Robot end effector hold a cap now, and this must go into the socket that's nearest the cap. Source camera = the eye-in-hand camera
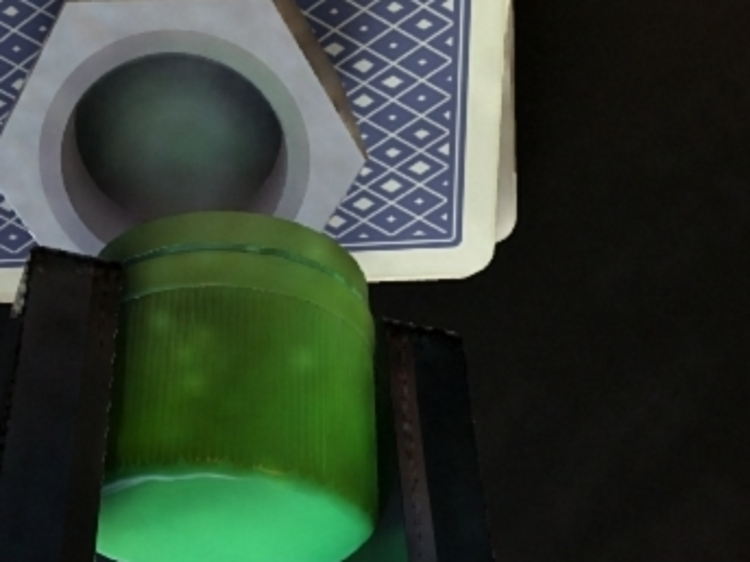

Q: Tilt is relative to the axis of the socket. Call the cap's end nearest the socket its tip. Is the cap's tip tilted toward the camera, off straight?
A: Yes.

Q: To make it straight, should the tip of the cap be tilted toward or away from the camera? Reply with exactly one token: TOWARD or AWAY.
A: AWAY

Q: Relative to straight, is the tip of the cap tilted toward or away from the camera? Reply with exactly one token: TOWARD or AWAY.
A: TOWARD

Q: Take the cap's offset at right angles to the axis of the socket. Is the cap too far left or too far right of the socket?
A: right

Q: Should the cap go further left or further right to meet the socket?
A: left
